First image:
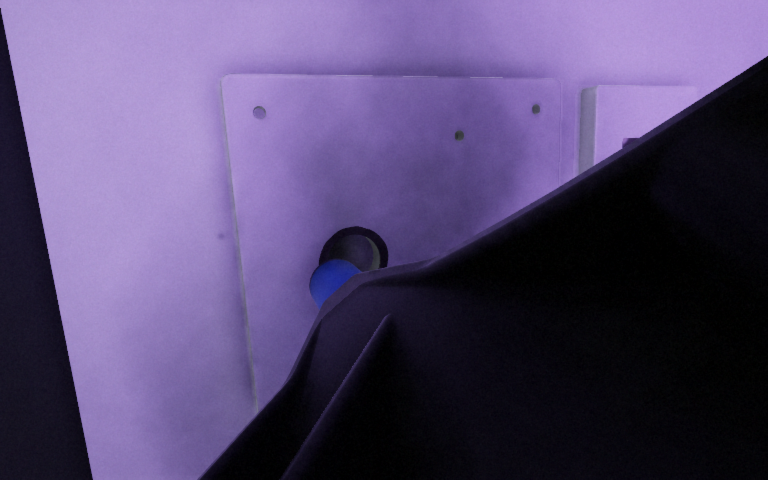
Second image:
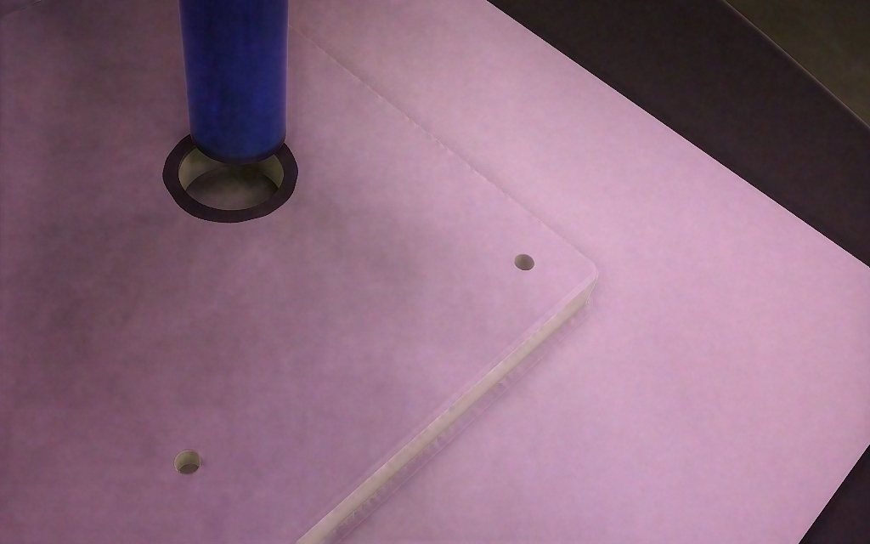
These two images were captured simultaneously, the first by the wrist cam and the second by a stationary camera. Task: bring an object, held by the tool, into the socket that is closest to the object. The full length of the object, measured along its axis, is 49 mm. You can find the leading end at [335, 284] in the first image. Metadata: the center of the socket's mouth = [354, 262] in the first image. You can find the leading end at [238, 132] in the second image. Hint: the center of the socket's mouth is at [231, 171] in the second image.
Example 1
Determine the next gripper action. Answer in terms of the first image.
Move the object 6.1 mm right and 6.4 mm up in the image. Then slide it straight in.
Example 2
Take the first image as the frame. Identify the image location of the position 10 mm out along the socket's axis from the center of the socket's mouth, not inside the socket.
[363, 269]
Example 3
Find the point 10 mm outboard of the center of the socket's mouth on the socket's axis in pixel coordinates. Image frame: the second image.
[229, 127]
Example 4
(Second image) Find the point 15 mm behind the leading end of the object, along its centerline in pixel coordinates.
[236, 64]
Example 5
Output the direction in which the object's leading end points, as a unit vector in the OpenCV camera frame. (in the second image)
[-0.14, 0.60, 0.79]
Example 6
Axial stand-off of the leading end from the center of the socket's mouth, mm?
0.2 mm
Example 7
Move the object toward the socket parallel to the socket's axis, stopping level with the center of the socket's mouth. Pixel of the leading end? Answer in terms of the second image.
[238, 133]
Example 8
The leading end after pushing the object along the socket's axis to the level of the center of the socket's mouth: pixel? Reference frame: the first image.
[335, 283]
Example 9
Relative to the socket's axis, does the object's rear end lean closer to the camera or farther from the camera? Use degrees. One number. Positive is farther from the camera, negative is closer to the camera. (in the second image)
0
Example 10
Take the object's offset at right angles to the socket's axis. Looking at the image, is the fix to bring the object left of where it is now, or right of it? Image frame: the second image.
The fix is to bring it left.
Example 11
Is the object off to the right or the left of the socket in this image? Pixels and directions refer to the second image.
The right
